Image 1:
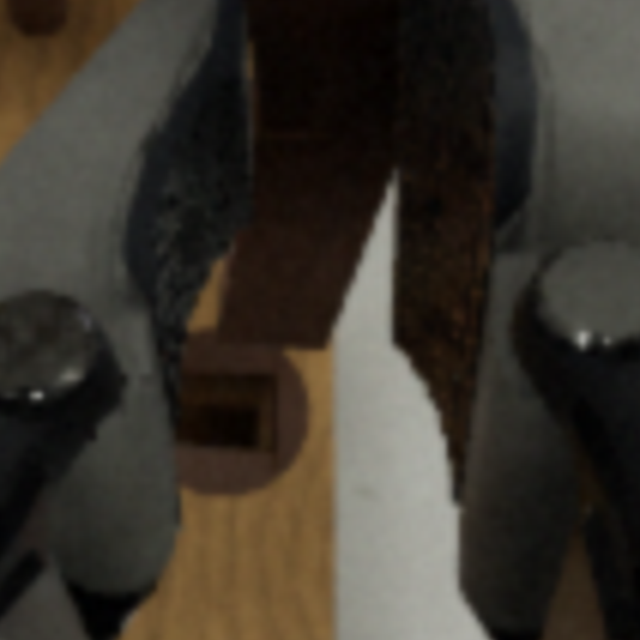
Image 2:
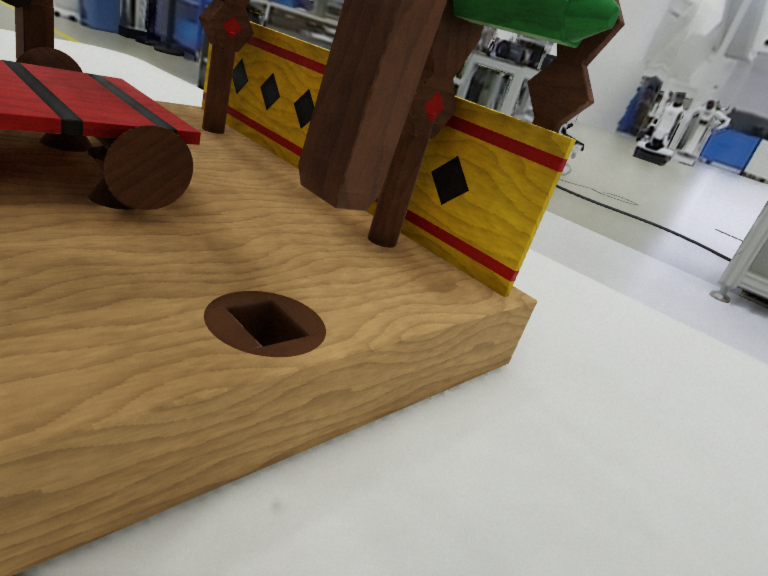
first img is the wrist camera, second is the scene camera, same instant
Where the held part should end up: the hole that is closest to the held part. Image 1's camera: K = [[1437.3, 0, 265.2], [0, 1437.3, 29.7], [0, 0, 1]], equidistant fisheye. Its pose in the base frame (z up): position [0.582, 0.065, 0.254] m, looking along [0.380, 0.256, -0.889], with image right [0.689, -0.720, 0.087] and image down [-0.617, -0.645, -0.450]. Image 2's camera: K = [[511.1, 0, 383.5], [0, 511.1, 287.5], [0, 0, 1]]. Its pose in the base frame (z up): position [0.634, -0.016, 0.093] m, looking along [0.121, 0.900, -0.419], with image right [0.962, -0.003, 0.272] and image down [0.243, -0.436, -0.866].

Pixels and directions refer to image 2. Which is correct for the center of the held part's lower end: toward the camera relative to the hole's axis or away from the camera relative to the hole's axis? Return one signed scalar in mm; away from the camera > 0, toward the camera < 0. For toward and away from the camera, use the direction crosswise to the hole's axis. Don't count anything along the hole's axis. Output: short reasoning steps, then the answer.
Image 2: leading end at (332, 198), hole at (267, 321)
Image 1: leading end at (270, 319), hole at (222, 410)
Let g be the gap along the axis, d the offset away from image 2's camera, and s the offset to the right in image 2
s ≈ 8.0 mm
In image 2 it looks 27.7 mm out along the axis: 0.85 g + 0.52 d - 0.02 s = 27.7
In image 1 it looks 2.8 mm across the axis (right is positive): -0.91 d + 0.42 s = 2.8
Solving: g = 32.4 mm, d = 0.6 mm
Answer: +0.6

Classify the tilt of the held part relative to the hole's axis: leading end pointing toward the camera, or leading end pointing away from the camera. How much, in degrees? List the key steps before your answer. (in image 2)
If it were straight, the held part would be seen about 73° from end-on
It's seen about 76° from end-on
Its top leans 76 - 73 = 3° away from the camera, so its leading end points toward the camera
Answer: Toward, 3 deg

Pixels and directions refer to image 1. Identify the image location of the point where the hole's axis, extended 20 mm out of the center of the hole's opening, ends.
(230, 383)

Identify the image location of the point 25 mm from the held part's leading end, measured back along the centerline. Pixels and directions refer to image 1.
(289, 249)

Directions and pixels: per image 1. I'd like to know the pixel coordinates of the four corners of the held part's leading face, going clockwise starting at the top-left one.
(223, 284), (319, 290), (318, 353), (220, 348)

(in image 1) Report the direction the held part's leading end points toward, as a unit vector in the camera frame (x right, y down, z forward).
[-0.09, 0.52, 0.85]

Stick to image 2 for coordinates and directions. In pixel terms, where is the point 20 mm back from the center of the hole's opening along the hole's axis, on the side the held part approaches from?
(283, 243)

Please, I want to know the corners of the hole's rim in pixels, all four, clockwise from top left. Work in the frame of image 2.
(227, 307), (271, 300), (307, 334), (262, 344)

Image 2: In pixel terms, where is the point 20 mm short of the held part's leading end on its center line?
(362, 102)

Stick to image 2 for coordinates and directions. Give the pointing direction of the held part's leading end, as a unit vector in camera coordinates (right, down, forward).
[-0.33, 0.87, 0.36]

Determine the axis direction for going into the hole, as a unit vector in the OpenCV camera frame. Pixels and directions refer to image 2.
[-0.27, 0.87, 0.42]

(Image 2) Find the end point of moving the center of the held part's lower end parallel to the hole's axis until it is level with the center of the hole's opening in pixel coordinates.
(301, 326)

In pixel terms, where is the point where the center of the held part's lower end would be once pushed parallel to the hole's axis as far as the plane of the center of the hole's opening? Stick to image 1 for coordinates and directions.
(252, 371)
